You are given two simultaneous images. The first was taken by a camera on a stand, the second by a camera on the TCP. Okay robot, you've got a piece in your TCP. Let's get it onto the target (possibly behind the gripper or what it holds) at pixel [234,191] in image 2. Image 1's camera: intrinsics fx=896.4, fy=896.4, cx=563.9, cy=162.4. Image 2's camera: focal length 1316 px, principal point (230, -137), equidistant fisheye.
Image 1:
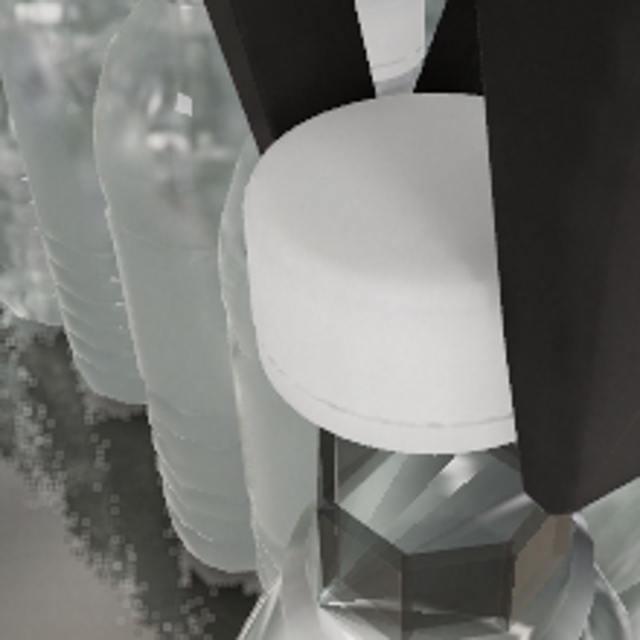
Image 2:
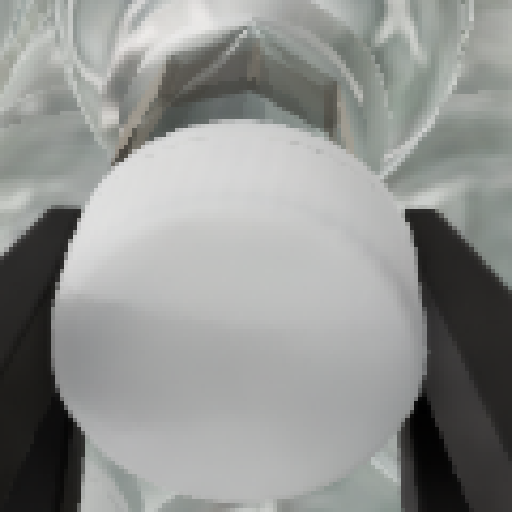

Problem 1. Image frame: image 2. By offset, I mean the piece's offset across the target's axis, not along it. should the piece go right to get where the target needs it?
no

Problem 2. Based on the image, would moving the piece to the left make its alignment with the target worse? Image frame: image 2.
No

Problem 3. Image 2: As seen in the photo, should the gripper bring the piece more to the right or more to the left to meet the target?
It should bring it more to the left.
